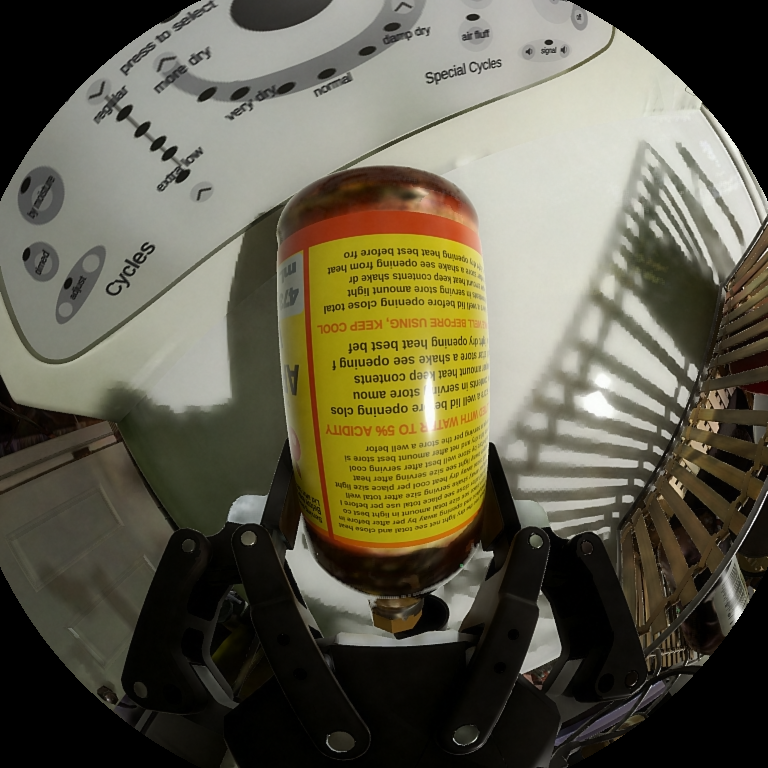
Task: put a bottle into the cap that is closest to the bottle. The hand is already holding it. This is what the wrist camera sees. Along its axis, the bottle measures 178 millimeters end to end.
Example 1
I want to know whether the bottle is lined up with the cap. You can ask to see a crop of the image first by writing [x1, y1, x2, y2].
[240, 440, 500, 700]
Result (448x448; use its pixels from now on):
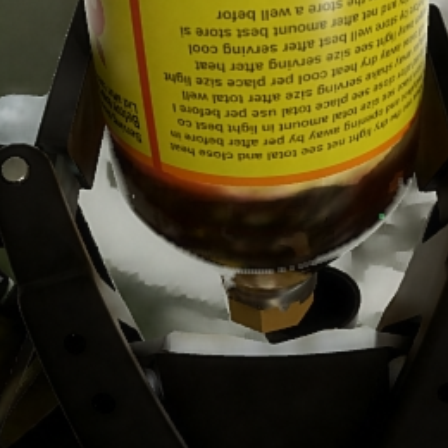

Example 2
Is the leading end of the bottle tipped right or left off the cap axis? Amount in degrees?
Left, 1 degree

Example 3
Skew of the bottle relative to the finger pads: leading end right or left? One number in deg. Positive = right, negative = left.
6

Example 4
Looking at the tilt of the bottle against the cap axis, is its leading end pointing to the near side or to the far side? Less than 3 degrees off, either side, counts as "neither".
neither

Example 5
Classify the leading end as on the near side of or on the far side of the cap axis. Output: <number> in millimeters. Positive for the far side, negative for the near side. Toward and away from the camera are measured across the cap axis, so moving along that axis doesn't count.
-4.6

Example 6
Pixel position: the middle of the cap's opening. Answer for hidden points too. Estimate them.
(310, 298)

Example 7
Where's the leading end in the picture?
(267, 300)

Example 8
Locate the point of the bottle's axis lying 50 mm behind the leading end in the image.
(260, 176)

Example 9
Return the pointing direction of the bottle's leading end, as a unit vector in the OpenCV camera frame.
[0.05, 0.99, 0.13]

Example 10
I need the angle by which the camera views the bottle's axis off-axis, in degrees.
38 degrees

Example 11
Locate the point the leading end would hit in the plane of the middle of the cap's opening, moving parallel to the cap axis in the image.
(268, 312)

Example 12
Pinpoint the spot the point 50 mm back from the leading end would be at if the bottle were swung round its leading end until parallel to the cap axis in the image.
(257, 178)

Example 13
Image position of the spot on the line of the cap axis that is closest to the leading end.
(310, 286)
